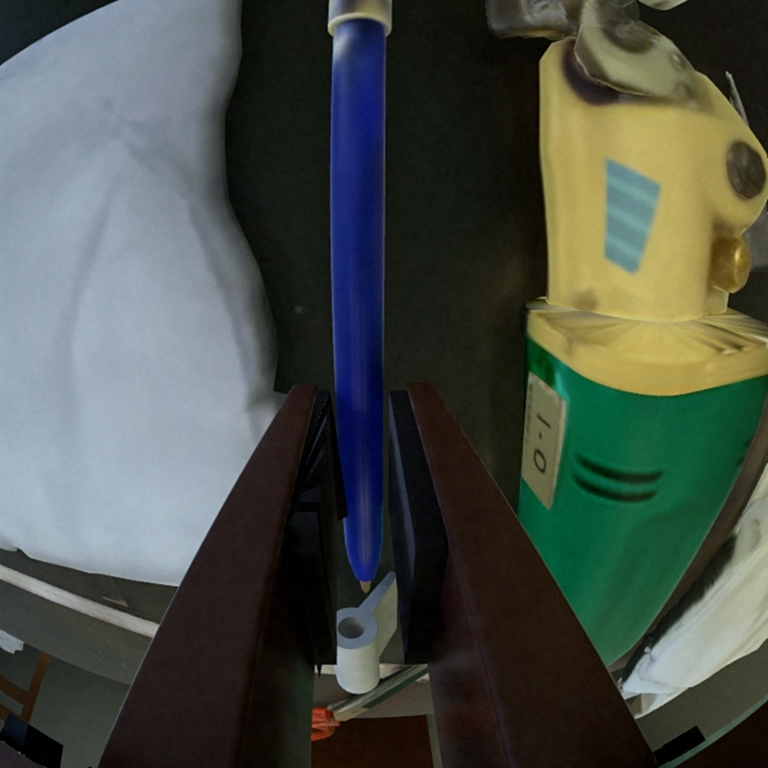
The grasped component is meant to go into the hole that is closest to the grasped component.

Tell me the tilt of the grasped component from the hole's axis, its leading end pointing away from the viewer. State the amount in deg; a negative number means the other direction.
0

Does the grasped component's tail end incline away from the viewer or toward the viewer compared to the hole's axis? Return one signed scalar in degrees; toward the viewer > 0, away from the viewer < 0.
0

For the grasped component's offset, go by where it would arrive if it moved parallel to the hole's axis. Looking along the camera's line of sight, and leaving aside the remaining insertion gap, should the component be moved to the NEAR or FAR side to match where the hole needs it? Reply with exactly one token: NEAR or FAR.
FAR

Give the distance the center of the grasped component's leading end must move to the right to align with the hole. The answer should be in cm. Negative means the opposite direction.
-0.51

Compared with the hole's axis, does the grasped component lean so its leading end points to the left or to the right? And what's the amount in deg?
Left, 1°

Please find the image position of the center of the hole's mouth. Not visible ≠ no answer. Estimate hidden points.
(351, 627)

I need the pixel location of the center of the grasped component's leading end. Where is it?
(366, 593)

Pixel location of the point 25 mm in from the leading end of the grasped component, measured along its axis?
(363, 523)

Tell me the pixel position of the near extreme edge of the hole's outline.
(352, 638)

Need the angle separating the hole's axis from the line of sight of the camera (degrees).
31°

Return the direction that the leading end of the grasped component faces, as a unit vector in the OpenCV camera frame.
[0.00, 0.93, 0.38]

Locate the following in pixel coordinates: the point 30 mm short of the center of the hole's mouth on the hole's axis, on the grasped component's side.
(344, 572)

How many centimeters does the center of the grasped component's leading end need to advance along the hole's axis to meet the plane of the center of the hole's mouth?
3.12 cm

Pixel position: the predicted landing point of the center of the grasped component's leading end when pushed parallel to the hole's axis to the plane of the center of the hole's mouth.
(370, 648)

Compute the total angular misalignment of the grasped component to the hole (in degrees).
1°
